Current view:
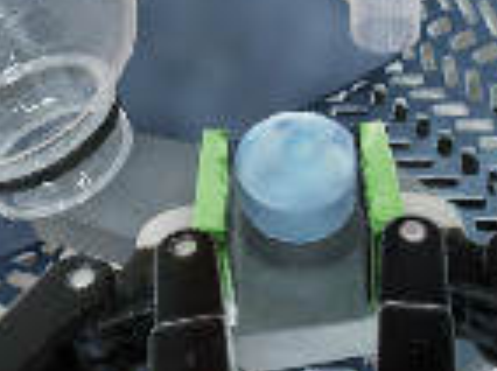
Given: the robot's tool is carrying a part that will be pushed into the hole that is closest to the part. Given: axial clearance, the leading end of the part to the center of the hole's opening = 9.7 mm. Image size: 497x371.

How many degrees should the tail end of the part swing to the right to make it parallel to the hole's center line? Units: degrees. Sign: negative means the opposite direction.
-3
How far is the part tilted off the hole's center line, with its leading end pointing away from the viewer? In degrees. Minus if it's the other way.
12
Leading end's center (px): (299,195)
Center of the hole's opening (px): (302,220)
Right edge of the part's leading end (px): (354,189)
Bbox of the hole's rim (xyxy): [239, 176, 366, 271]
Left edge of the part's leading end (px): (243,201)
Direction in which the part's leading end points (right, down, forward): [0.02, 0.62, 0.79]
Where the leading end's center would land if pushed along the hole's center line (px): (302,220)
